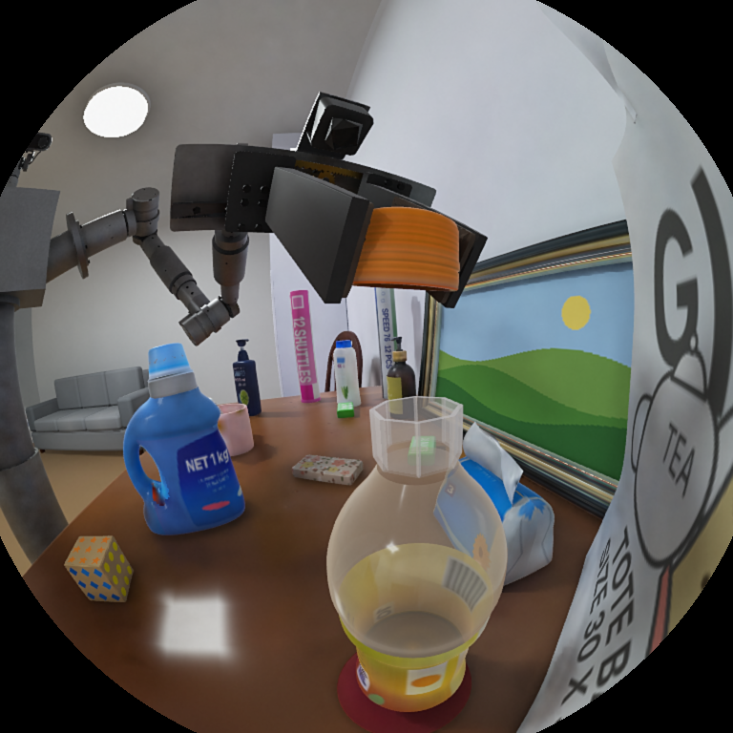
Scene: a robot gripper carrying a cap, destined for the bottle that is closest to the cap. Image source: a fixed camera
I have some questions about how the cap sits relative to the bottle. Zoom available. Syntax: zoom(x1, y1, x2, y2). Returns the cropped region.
zoom(280, 130, 630, 480)
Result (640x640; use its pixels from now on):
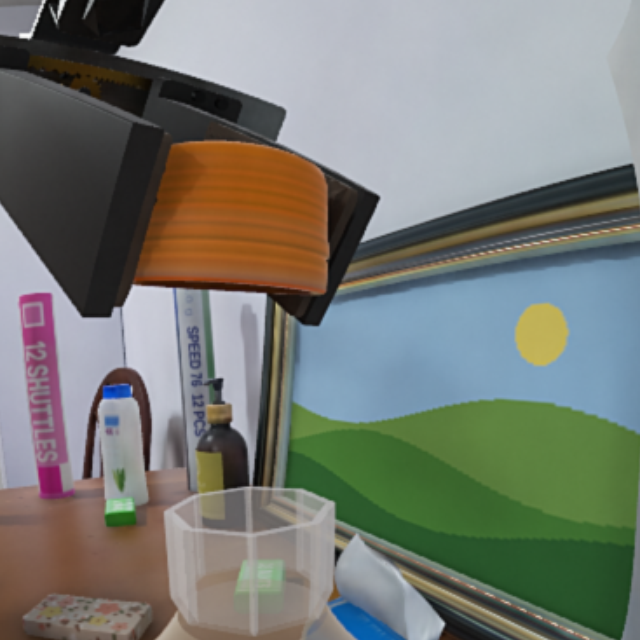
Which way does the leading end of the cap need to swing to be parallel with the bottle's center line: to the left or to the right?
right
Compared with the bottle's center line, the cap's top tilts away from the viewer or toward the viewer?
toward
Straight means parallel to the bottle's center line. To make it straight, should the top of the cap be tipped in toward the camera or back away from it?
It should be tipped 6 degrees back away from the camera.
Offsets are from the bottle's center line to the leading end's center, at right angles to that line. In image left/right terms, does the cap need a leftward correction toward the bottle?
No
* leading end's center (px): (221, 287)
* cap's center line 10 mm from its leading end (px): (223, 223)
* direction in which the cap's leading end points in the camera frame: [-0.04, 0.97, 0.25]
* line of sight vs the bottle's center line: 73°
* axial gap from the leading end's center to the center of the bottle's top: 34 mm
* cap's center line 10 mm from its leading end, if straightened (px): (215, 224)
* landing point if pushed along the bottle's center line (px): (235, 504)
